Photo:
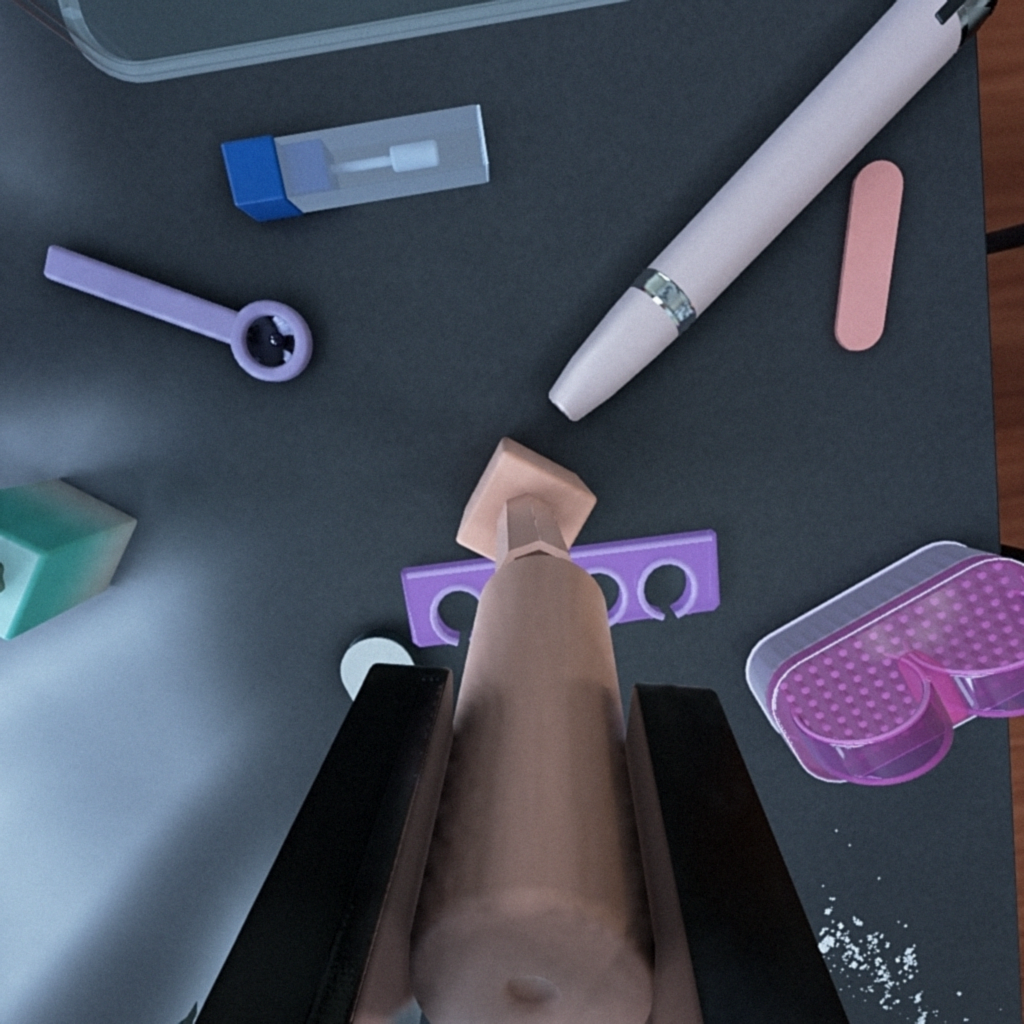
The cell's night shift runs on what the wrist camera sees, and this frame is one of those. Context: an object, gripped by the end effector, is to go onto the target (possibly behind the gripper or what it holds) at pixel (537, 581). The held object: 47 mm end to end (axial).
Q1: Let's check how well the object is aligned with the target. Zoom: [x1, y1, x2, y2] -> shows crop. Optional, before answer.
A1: [280, 510, 730, 960]
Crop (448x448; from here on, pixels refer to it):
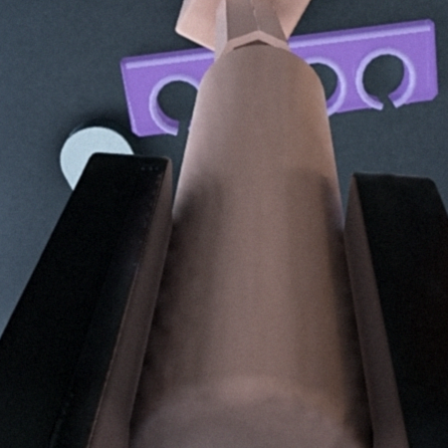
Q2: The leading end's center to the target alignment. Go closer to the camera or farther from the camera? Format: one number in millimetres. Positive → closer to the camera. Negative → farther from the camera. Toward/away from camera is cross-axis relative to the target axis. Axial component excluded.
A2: 0.0
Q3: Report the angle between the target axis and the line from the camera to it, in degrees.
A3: 19
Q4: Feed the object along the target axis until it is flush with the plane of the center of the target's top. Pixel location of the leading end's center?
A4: [255, 71]
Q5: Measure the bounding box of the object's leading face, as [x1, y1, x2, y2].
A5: [197, 44, 325, 157]
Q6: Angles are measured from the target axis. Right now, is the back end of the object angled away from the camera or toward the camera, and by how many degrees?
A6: Away from the camera, 7 degrees
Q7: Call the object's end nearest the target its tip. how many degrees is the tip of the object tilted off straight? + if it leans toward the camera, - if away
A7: +7°
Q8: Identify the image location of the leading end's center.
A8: [260, 103]
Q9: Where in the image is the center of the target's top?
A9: [256, 71]
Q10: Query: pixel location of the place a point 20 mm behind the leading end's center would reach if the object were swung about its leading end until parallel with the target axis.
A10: [273, 175]
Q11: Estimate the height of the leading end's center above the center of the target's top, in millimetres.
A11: 13.5
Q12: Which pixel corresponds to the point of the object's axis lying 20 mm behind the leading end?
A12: [258, 198]
